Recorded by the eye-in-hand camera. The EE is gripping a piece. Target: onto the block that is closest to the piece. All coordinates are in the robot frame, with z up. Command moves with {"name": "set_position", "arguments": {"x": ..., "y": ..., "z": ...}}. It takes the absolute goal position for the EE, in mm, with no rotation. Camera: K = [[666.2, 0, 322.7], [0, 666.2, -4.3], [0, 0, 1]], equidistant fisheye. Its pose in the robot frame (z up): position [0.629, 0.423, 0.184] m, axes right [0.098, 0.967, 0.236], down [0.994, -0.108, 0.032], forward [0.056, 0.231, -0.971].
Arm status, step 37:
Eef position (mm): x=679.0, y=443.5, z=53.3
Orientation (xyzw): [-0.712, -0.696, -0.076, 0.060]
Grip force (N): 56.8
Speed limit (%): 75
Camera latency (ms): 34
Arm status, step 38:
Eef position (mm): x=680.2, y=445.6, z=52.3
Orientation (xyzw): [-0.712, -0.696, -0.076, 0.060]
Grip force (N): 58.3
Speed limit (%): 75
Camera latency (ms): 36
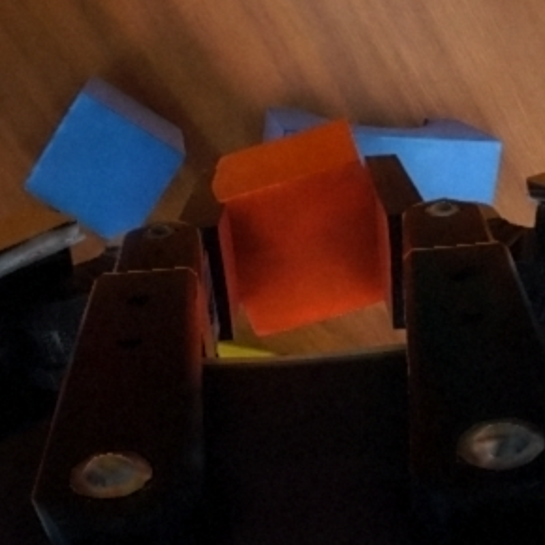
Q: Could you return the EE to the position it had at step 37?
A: {"name": "set_position", "arguments": {"x": 679.0, "y": 443.5, "z": 53.3}}
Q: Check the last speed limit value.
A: 75%
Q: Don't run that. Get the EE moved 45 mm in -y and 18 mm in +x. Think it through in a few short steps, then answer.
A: Now at x=680.2, y=445.6, z=52.3
Move by x=18.0, y=-45.0, z=0.0
x: 680.2 + 18.0 = 698.2
y: 445.6 - 45.0 = 400.6
z: 52.3 + 0.0 = 52.3
Answer: {"name": "set_position", "arguments": {"x": 698.2, "y": 400.6, "z": 52.3}}
